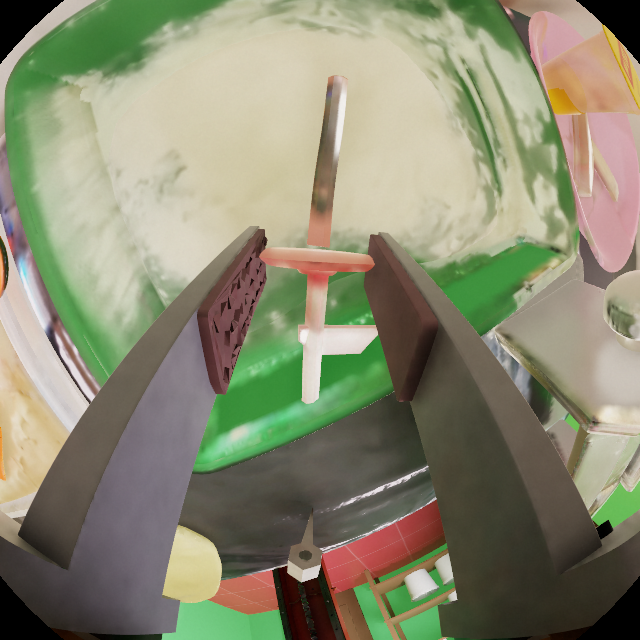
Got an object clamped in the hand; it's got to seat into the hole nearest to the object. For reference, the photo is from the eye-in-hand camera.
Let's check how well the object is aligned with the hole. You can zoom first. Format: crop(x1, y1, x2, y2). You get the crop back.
crop(170, 250, 500, 580)
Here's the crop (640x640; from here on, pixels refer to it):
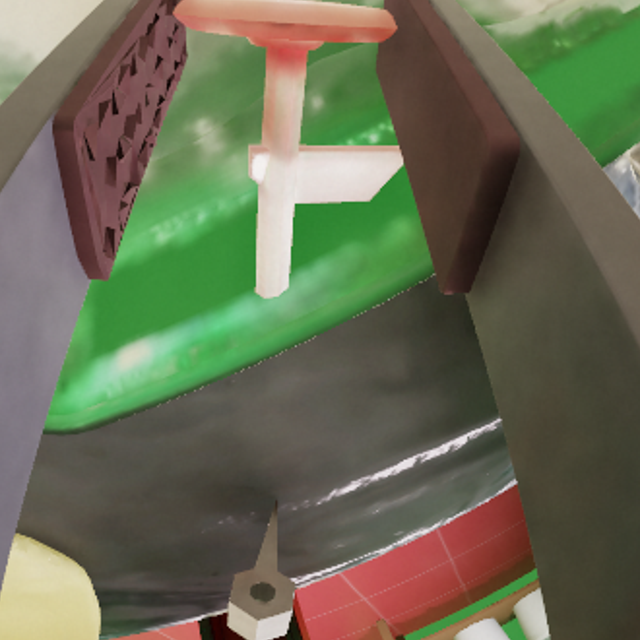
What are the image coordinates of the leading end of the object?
(271, 291)
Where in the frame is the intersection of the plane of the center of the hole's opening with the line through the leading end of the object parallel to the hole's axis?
(245, 578)
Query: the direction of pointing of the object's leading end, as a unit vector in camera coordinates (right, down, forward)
[-0.08, 0.96, 0.28]
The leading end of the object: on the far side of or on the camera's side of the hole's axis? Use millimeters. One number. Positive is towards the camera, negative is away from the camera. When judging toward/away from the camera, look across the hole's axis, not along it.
-4.7
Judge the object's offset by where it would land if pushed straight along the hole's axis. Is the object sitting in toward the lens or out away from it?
out
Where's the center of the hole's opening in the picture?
(262, 592)
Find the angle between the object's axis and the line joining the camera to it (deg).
57.4°
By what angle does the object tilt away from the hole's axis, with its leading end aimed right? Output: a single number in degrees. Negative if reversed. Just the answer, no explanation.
+0.9
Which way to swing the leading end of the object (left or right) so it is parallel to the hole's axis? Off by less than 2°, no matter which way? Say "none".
none
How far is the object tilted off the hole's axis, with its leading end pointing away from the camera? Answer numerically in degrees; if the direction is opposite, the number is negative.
+0.9
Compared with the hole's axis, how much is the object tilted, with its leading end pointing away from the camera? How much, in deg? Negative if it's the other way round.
+0.9
